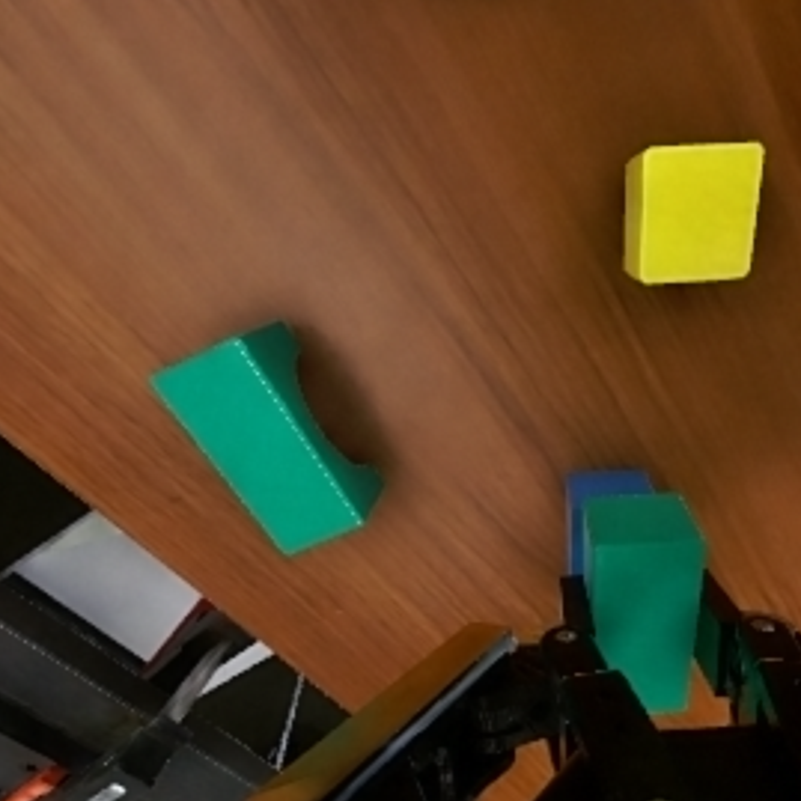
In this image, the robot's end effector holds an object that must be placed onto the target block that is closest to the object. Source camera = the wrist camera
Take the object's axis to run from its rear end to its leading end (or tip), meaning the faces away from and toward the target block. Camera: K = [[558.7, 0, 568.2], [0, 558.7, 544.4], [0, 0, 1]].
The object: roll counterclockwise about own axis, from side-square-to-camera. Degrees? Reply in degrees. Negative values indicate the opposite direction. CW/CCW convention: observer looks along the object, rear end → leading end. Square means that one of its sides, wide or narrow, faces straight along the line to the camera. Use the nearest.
-14
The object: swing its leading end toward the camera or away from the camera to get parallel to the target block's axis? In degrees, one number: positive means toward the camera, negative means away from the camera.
-1
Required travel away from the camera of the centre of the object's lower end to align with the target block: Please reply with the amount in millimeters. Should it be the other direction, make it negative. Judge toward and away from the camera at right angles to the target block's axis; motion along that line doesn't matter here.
+8.0
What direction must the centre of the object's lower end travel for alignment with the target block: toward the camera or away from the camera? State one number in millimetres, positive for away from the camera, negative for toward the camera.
+8.0
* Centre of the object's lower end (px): (628, 578)
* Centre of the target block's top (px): (614, 585)
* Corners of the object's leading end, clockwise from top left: (582, 495), (680, 491), (666, 648), (583, 653)
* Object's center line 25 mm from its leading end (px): (641, 629)
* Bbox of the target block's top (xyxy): [570, 503, 663, 656]
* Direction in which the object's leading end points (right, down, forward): [-0.05, -0.51, 0.86]
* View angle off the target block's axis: 35 degrees
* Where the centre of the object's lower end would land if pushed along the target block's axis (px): (623, 562)
